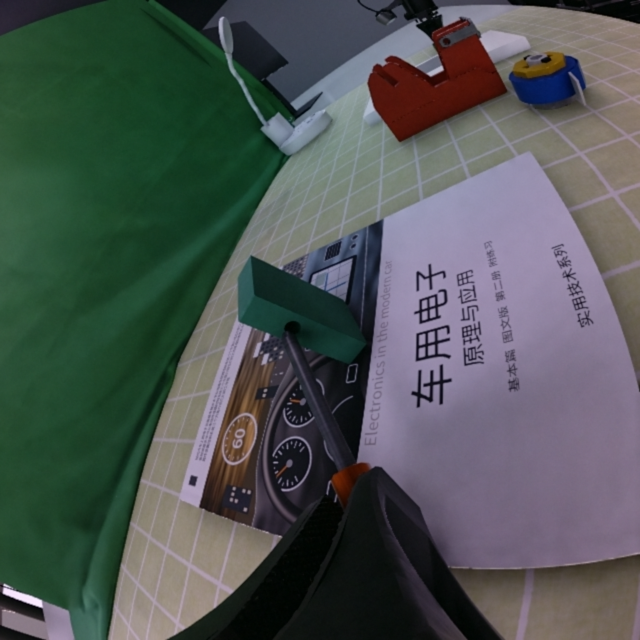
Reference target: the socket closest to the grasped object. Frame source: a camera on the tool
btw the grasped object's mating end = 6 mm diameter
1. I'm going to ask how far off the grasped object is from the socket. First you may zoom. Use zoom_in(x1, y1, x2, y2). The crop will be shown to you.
zoom_in(250, 300, 350, 400)
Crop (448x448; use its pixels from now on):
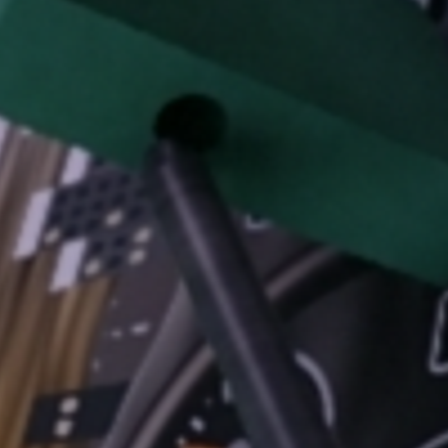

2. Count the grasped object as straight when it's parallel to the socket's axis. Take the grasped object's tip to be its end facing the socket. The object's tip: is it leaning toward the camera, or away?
toward

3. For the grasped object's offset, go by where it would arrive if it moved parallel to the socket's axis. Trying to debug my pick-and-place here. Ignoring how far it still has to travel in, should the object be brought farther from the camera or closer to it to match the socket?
Closer

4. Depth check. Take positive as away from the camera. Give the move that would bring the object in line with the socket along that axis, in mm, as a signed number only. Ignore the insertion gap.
-0.8

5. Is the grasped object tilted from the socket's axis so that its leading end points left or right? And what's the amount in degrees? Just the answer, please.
left, 7.7 degrees

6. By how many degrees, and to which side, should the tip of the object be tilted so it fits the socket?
7.7° to the right

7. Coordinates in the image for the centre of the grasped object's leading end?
[165, 153]

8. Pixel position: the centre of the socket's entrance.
[191, 125]

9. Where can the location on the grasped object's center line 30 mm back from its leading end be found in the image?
[286, 424]

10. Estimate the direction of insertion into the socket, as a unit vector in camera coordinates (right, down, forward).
[-0.22, -0.56, 0.80]

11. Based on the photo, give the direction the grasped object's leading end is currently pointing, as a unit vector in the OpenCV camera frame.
[-0.37, -0.67, 0.65]

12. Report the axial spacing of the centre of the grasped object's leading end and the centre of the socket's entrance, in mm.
2.1 mm

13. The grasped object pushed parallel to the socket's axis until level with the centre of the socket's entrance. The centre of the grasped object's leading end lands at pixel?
[162, 139]
